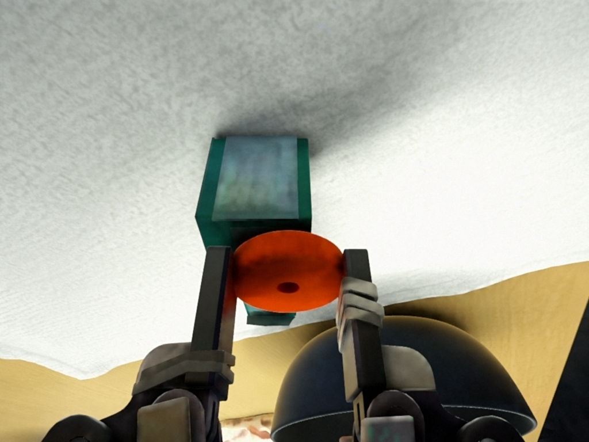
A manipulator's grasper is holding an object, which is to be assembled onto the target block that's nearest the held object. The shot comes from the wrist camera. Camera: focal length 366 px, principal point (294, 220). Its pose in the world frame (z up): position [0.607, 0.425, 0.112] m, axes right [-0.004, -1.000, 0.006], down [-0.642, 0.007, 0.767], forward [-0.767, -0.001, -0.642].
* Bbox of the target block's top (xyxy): [194, 218, 311, 267]
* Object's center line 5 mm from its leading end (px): (288, 276)
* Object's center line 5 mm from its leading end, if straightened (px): (288, 276)

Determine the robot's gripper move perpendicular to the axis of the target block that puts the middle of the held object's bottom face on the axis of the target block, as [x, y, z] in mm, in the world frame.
[3.6, 10.0, 0.0]

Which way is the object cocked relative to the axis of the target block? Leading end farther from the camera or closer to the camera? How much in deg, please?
0°
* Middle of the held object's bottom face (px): (288, 262)

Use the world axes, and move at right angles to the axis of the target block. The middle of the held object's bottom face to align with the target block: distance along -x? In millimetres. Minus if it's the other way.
-3.6
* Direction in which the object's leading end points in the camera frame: [-0.02, -0.77, 0.64]
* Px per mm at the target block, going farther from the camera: 1.8

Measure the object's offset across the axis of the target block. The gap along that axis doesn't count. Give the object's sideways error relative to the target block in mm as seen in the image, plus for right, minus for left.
+10.3 mm

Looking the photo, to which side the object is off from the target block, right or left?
Right
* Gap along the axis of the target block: 4.5 mm

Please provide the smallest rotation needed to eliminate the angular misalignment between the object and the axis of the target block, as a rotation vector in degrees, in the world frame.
[-1, 0, 0]
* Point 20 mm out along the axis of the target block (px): (252, 301)

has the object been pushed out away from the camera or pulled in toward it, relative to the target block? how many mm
pushed out away from the camera, 2.9 mm
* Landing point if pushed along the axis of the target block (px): (288, 251)
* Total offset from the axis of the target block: 10.7 mm
